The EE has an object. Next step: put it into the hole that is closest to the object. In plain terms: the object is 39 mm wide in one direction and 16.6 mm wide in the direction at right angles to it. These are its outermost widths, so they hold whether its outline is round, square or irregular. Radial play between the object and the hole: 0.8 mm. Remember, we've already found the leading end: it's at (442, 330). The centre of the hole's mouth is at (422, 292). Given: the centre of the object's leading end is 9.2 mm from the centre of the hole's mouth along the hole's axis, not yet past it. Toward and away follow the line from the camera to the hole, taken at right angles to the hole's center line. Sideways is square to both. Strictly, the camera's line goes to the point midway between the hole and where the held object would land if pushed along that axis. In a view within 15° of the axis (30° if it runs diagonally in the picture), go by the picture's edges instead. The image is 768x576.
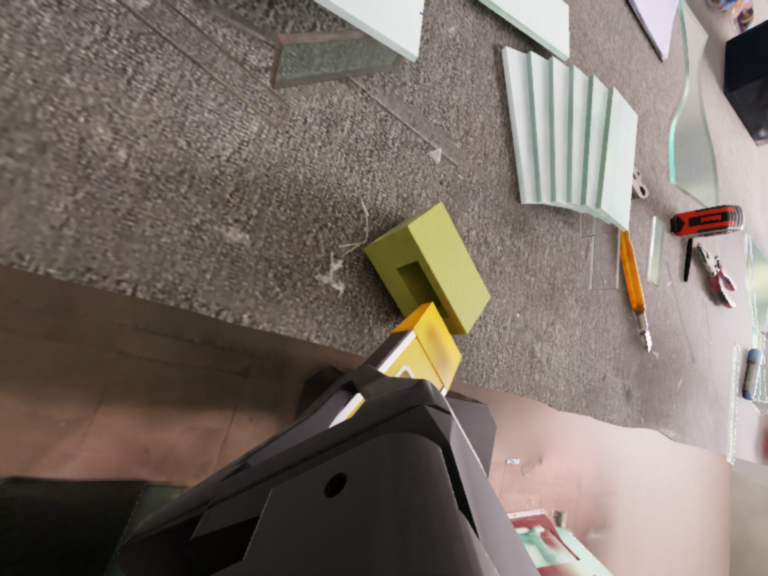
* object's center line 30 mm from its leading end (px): (418, 361)
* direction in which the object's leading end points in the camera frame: [0.56, -0.45, 0.69]
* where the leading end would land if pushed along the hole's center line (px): (448, 321)
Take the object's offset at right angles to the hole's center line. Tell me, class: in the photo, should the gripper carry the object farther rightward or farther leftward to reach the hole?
It should carry it farther leftward.
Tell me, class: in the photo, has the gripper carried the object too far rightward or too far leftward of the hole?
It has carried it too far rightward.
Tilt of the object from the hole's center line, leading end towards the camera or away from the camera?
away
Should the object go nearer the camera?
Yes
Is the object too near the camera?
No
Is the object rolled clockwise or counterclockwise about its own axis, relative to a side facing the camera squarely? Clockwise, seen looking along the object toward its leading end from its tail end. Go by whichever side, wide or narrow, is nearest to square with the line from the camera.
clockwise
